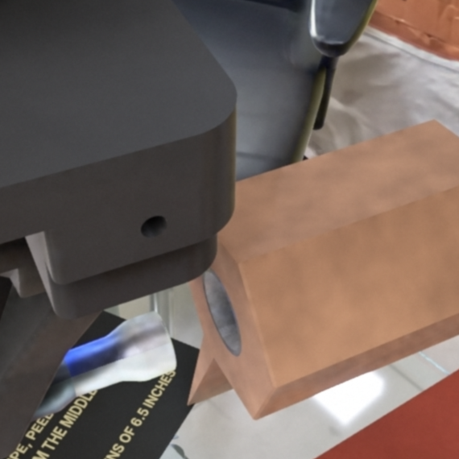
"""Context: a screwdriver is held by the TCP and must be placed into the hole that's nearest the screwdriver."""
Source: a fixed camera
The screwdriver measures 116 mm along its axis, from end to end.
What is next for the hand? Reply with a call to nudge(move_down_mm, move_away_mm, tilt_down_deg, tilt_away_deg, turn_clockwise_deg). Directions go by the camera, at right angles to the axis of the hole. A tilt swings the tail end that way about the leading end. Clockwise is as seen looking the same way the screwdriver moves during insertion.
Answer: nudge(-1.5, -1.1, 0, 0, 0)
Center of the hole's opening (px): x=221, y=310
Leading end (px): x=165, y=339
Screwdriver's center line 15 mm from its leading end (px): x=92, y=366
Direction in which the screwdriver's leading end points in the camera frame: [0.89, -0.29, 0.34]
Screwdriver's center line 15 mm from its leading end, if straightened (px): x=92, y=366
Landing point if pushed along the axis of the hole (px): x=222, y=318
